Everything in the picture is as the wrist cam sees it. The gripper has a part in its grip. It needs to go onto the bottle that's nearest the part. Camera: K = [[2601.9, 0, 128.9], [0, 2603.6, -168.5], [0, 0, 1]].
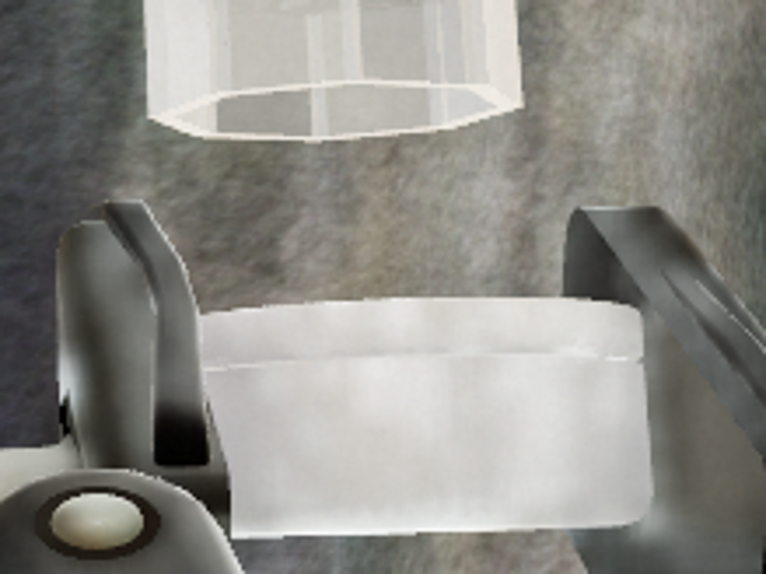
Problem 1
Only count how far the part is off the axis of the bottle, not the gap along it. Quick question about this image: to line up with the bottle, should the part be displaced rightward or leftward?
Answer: It should be displaced leftward.
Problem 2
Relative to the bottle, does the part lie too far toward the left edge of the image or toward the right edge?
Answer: It lies too far toward the right edge.
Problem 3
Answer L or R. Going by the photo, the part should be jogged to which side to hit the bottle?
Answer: L
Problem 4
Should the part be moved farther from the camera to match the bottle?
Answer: Yes
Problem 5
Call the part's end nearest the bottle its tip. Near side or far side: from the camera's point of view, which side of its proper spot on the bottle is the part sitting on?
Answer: Near side
